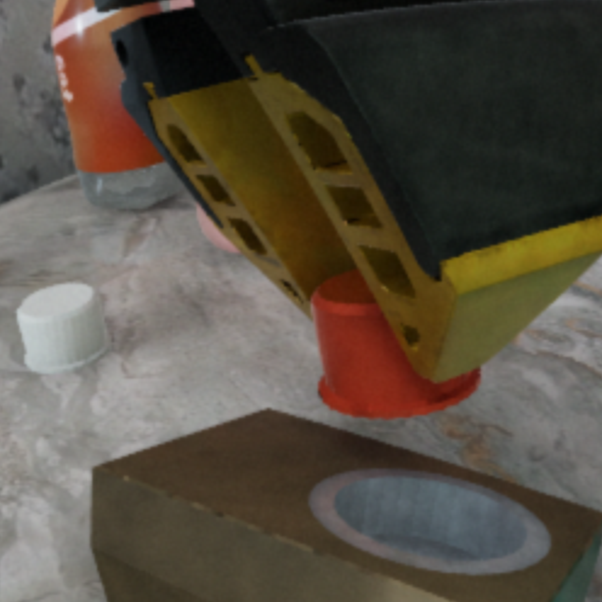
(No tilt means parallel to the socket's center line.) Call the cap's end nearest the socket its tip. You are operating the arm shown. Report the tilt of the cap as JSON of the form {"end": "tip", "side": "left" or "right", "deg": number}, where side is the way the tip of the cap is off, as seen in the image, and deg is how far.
{"end": "tip", "side": "right", "deg": 14}

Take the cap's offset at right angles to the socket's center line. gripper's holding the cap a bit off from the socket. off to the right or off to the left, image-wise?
to the left

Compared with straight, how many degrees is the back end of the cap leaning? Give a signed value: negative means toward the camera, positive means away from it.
-11°

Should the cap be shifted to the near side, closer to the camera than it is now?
Yes

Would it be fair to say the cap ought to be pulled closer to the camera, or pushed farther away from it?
pulled
